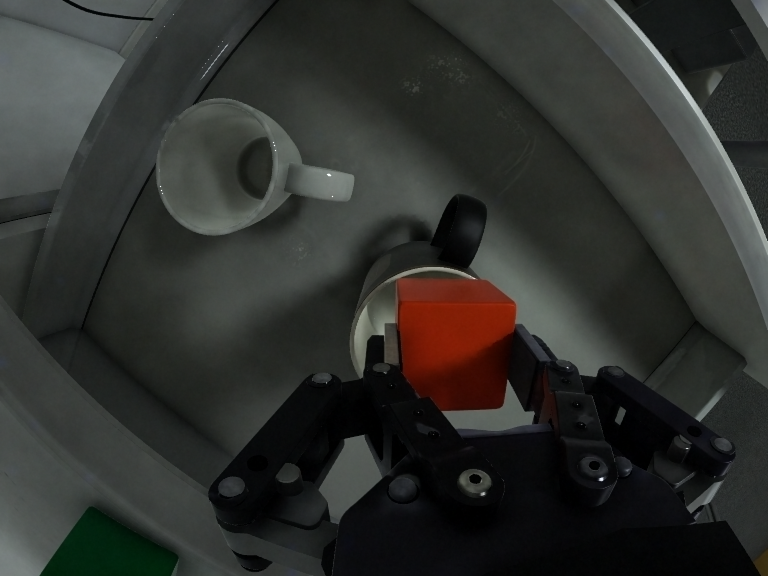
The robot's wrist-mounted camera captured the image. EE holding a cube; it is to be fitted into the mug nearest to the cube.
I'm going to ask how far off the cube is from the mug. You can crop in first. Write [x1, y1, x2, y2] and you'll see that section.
[270, 120, 560, 410]
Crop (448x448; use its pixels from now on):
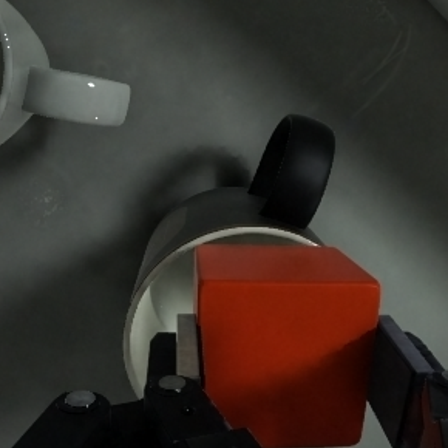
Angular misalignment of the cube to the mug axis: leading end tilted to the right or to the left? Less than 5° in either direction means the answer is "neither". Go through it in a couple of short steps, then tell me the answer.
Leading end at [262, 315]
30 mm back along its center line: [276, 346]
If it were straight, that would be at [275, 352]
The difference has a component of 2.8 px to the right
At about 3.35 px/mm, that's 2.8 / 3.35 = 0.8 mm
Its tail end leans asin(0.8 / 30) = 2° that way, so its leading end points to the left
Answer: neither
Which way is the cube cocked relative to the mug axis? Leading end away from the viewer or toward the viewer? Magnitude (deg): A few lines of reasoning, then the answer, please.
If it were straight, the cube would be seen about 23° from end-on
It's seen about 20° from end-on
Its tail end leans 23 - 20 = 3° toward the viewer, so its leading end points away from the viewer
Answer: away, 3°
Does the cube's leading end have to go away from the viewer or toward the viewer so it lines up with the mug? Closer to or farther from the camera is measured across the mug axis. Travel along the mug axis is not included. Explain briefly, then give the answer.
Leading end at [262, 315], mug at [247, 349]
Gap along the axis ≈ 3.2 mm
Pushed straight in, it lands at [261, 311]
Its miss has a component of 32.1 px toward the viewer
Scale that way ≈ 2.56 px/mm
Offset = 32.1 / 2.56 = 12.5 mm
Answer: away
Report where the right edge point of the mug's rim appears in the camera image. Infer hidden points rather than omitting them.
[360, 315]
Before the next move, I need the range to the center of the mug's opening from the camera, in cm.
21.3 cm
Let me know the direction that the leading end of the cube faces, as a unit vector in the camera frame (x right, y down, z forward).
[0.00, -0.22, 0.98]
